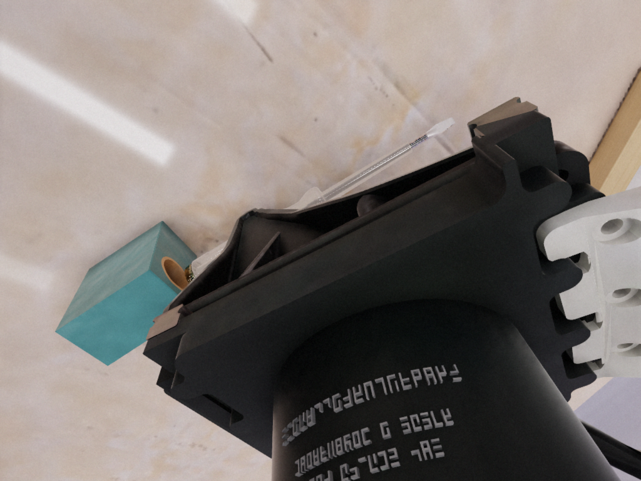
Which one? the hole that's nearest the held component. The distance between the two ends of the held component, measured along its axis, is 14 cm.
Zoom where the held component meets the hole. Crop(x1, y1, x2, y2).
crop(110, 240, 210, 340)
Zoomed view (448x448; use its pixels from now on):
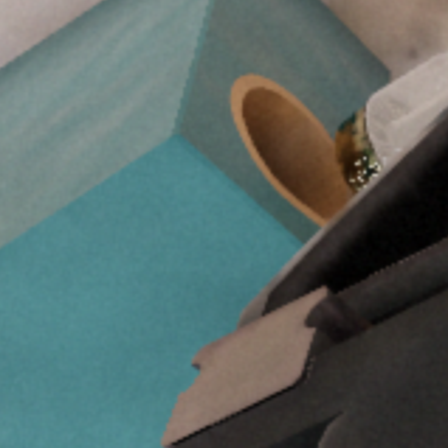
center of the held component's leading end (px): (366, 176)
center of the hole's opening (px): (298, 153)
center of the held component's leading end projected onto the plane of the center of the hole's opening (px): (348, 189)
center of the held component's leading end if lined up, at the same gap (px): (317, 141)

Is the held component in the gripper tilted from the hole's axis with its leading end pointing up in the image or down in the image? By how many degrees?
up, 2°

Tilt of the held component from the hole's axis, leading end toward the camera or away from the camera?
away

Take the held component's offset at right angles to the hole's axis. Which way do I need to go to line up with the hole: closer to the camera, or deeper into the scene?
Closer to the camera.
